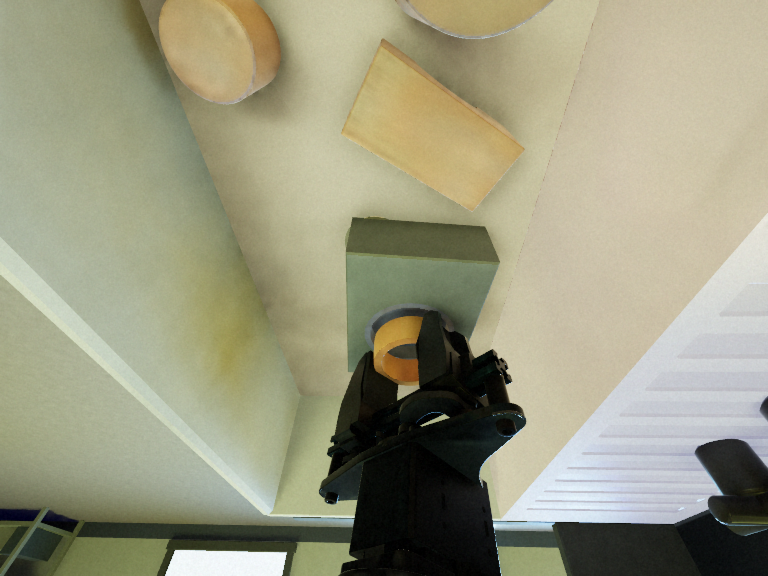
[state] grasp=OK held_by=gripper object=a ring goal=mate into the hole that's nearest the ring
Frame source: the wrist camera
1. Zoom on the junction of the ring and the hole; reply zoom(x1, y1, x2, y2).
zoom(330, 250, 480, 400)
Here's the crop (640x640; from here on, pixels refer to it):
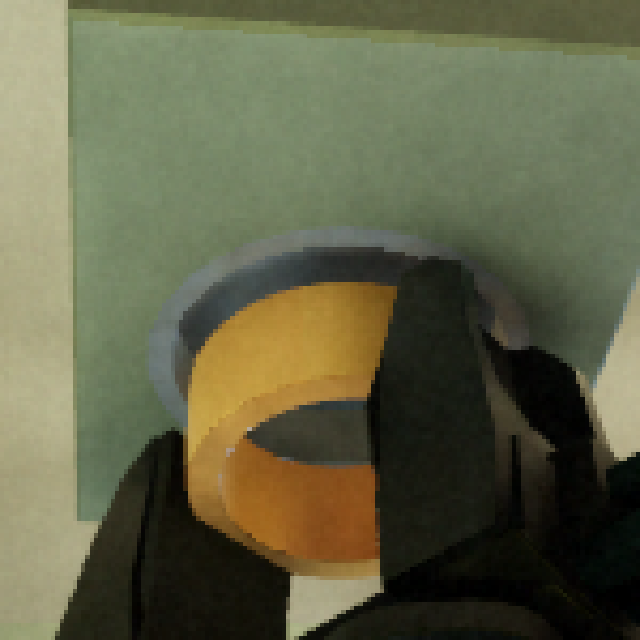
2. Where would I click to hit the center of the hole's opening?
(337, 363)
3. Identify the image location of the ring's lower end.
(341, 390)
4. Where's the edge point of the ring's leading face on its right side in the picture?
(494, 383)
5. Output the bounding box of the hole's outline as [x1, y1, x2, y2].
[171, 246, 506, 462]
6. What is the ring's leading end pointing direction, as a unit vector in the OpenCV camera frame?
[0.01, -0.63, 0.78]
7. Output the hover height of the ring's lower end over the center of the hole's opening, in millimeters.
3
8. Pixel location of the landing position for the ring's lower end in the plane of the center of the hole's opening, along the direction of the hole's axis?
(340, 375)
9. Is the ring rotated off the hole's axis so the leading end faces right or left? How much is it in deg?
1° left
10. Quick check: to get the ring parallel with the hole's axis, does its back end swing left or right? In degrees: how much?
1° left
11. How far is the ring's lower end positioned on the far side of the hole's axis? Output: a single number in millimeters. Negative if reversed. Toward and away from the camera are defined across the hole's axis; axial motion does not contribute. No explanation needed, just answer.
3
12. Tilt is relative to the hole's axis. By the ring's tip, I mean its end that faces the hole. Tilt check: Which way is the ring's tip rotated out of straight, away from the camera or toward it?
The tip is rotated 3° away from the camera.
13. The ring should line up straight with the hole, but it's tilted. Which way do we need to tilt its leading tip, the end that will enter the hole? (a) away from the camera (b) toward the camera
b
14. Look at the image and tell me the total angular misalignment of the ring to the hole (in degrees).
3
